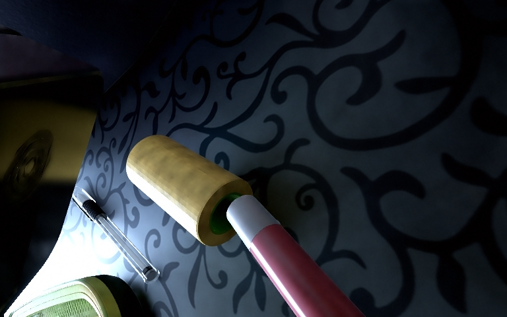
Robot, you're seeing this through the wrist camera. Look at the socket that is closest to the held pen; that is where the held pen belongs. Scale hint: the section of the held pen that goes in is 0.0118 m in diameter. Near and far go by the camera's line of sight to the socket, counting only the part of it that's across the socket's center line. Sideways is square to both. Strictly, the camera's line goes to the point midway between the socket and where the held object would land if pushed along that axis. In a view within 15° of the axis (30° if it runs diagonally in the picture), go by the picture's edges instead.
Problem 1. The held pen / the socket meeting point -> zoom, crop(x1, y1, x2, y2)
crop(120, 37, 400, 317)
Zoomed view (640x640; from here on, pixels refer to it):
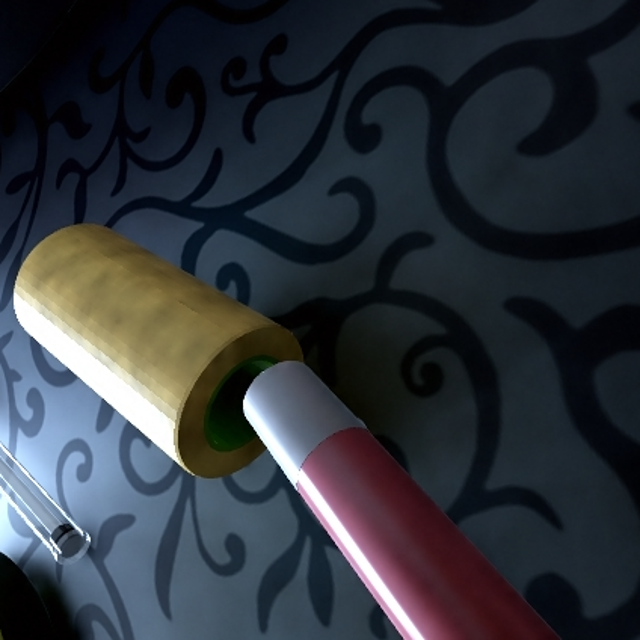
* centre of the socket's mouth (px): [246, 403]
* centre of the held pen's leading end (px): [275, 390]
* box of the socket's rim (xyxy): [208, 360, 280, 446]
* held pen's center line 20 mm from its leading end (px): [355, 487]
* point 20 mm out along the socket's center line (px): [338, 468]
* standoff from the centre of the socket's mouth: 10.4 mm
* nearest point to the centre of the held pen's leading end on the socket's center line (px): [291, 435]
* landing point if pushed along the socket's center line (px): [228, 358]
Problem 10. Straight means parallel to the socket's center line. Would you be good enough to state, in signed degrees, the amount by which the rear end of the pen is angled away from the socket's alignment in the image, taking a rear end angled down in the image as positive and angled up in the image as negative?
+13°
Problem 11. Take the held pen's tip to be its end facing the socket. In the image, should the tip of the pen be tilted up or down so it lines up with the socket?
down
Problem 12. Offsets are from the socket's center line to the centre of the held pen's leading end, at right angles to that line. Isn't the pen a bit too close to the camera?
Yes
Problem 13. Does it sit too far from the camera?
No.
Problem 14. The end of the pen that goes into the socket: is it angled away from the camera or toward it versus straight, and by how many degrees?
Away from the camera, 8°
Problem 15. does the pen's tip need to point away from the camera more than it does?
no
